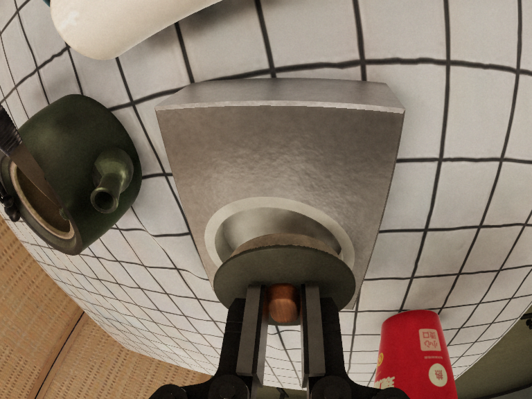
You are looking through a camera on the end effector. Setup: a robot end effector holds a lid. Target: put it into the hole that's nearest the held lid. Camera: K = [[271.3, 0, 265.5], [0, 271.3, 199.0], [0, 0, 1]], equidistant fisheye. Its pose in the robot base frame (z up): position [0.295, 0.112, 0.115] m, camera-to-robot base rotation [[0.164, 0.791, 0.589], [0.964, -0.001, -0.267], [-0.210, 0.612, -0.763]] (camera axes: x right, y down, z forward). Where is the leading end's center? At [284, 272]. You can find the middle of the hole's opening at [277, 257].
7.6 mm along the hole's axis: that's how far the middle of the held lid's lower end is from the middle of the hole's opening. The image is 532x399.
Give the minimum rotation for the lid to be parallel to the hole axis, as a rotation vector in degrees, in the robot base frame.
[9, 0, 0]
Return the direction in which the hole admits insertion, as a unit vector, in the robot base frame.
[0.00, 0.00, -1.00]
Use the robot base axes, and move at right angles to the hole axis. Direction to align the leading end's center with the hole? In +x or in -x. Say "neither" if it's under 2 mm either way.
neither
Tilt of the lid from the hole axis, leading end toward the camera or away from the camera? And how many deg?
2.1° away
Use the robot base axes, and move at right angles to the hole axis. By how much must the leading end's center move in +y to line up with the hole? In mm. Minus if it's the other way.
-4.9
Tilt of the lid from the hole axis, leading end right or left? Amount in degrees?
8.5° left
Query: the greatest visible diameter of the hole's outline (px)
130
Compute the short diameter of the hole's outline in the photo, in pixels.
83
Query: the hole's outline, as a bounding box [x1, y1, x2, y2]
[214, 207, 342, 293]
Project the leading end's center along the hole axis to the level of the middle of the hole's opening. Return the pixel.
[287, 259]
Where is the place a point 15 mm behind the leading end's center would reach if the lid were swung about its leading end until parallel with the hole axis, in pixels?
[278, 300]
